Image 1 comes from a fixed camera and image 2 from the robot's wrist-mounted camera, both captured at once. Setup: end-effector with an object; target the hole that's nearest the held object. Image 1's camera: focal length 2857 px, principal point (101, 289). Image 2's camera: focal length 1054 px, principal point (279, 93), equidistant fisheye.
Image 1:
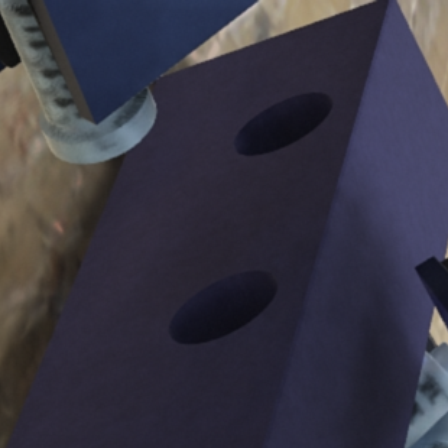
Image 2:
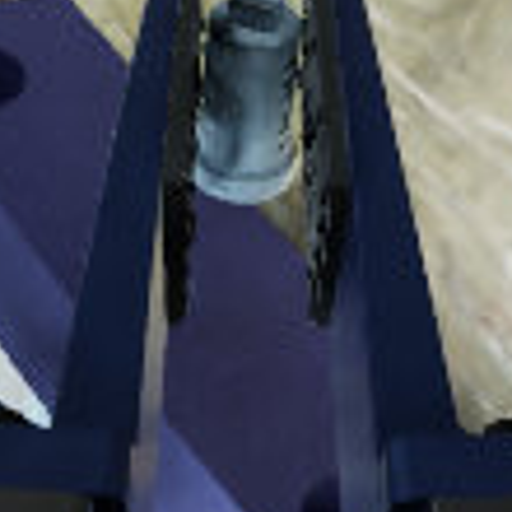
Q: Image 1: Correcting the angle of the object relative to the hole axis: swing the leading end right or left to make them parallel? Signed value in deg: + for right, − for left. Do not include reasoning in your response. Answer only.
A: 4.0
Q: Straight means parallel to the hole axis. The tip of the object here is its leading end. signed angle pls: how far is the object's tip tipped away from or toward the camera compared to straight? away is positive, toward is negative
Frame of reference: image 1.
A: +14.2°
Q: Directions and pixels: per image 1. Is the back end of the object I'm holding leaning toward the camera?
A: Yes.
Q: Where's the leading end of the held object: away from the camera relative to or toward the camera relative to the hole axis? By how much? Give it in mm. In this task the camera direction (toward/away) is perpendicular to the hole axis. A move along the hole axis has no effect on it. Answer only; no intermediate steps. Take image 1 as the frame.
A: away, 7.1 mm
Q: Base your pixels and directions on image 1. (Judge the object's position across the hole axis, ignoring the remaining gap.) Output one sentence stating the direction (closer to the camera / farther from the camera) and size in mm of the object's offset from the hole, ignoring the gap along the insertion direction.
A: The object is 7.1 mm farther from the camera.
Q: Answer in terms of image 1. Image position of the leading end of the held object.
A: (103, 127)
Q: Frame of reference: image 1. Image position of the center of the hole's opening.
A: (223, 307)
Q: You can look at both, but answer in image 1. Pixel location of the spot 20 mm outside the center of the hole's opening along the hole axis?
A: (166, 203)
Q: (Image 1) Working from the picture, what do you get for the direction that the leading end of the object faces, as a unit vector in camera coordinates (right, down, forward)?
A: [0.33, 0.71, 0.62]
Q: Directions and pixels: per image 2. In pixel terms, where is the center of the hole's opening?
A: (144, 277)
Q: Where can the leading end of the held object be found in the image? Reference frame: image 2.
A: (241, 166)
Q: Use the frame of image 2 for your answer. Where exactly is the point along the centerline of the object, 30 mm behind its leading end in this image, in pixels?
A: (255, 14)
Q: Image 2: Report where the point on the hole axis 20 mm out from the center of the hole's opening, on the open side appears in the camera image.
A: (173, 207)
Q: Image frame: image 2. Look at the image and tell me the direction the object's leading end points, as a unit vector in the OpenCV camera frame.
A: [-0.09, 0.78, 0.62]
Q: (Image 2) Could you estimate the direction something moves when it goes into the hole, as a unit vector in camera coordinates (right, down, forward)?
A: [-0.34, 0.72, 0.61]
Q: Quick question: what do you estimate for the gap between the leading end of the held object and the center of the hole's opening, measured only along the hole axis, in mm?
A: 33.1 mm
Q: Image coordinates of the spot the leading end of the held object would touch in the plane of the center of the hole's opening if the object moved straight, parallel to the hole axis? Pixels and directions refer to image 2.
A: (184, 287)
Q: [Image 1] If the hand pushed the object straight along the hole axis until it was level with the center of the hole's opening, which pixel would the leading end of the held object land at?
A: (197, 299)
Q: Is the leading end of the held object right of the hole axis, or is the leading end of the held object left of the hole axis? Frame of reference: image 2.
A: right
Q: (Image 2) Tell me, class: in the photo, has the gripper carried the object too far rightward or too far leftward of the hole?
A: It has carried it too far rightward.
